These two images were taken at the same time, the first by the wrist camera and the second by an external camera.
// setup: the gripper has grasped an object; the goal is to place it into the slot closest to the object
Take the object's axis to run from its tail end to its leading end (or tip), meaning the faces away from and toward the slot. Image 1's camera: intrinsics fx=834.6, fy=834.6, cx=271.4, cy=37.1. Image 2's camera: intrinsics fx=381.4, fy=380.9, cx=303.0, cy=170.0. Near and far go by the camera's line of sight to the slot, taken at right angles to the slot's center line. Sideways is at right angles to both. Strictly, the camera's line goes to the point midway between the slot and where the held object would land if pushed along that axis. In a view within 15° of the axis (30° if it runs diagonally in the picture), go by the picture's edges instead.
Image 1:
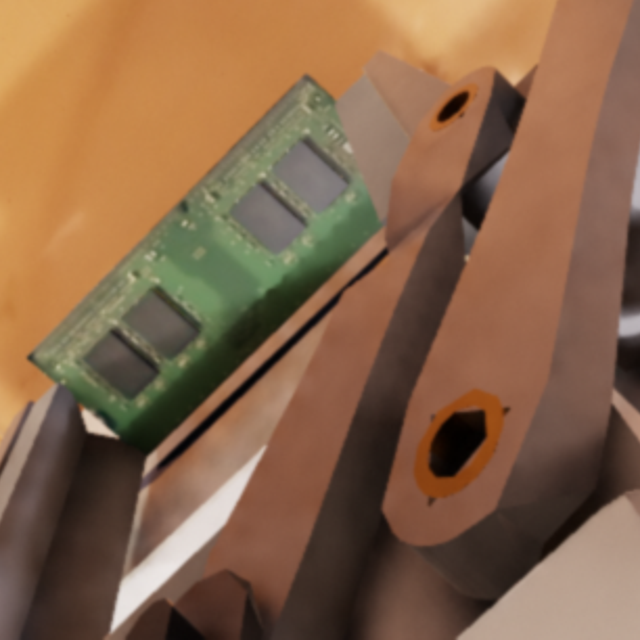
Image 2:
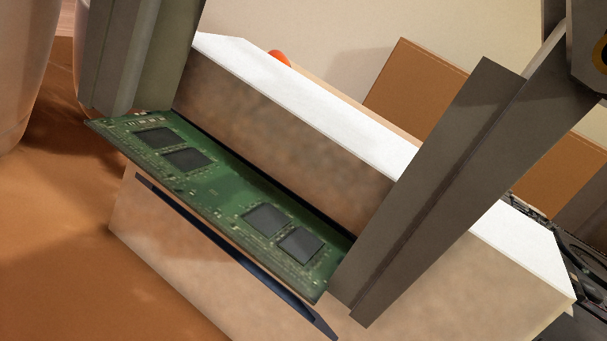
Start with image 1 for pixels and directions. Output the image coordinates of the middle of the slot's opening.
(297, 337)
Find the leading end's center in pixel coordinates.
(281, 324)
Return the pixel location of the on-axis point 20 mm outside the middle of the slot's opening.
(217, 264)
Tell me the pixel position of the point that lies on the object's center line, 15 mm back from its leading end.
(220, 269)
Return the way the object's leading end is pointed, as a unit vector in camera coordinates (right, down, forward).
[0.72, 0.69, 0.12]
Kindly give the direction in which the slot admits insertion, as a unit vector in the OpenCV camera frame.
[0.71, 0.70, 0.12]
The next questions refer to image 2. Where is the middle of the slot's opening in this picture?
(262, 176)
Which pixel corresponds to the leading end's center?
(255, 173)
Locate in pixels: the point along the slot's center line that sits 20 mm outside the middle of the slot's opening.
(221, 195)
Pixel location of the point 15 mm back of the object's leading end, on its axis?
(224, 187)
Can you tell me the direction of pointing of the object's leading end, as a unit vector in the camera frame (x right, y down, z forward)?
[0.43, -0.23, 0.87]
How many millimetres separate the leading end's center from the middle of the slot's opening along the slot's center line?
4.6 mm
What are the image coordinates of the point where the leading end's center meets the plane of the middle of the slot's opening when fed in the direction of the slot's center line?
(264, 169)
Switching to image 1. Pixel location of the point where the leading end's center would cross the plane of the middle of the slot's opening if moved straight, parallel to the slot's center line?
(300, 342)
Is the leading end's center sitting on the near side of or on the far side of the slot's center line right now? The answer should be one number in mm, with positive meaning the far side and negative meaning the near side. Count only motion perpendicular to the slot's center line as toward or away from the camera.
-2.4
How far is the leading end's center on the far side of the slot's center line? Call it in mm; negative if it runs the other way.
-2.4
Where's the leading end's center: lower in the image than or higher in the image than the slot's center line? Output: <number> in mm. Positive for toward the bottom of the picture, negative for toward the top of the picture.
+0.2
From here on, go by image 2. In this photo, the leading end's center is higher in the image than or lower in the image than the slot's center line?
Higher
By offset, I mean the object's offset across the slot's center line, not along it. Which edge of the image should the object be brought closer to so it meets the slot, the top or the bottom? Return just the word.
bottom
